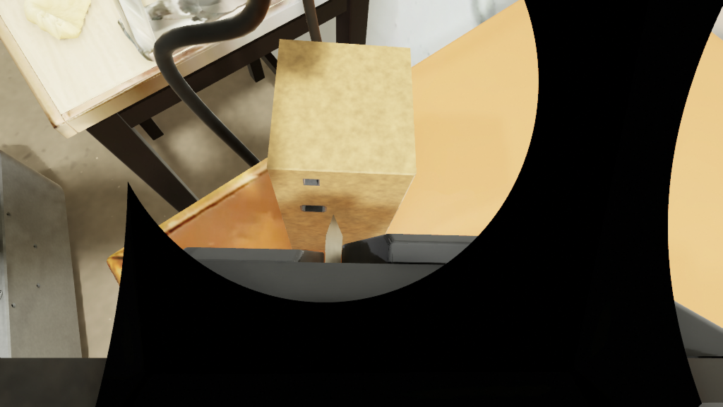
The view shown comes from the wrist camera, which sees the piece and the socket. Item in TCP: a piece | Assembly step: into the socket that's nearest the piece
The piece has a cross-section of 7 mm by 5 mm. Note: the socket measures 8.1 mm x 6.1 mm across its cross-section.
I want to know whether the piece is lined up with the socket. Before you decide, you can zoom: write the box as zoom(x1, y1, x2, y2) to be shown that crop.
zoom(290, 160, 410, 280)
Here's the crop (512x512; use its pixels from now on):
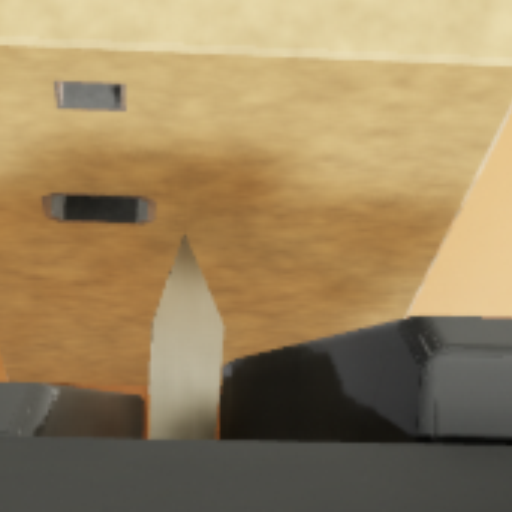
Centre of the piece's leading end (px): (185, 234)
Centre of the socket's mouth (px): (99, 209)
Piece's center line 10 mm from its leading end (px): (182, 348)
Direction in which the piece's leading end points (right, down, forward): [0.00, -0.94, 0.35]
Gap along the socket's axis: 2.0 mm
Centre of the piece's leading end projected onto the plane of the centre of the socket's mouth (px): (185, 211)
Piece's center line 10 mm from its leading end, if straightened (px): (181, 348)
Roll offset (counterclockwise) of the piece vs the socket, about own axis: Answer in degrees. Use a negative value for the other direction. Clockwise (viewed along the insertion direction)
-8
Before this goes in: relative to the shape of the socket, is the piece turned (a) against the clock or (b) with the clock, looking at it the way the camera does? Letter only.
b
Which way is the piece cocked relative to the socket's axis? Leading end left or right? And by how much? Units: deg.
0 deg
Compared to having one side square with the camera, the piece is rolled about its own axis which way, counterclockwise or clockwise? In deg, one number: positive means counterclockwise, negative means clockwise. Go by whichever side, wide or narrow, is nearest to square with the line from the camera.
-9
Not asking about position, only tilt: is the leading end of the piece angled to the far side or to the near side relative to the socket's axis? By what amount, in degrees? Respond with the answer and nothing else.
0 deg
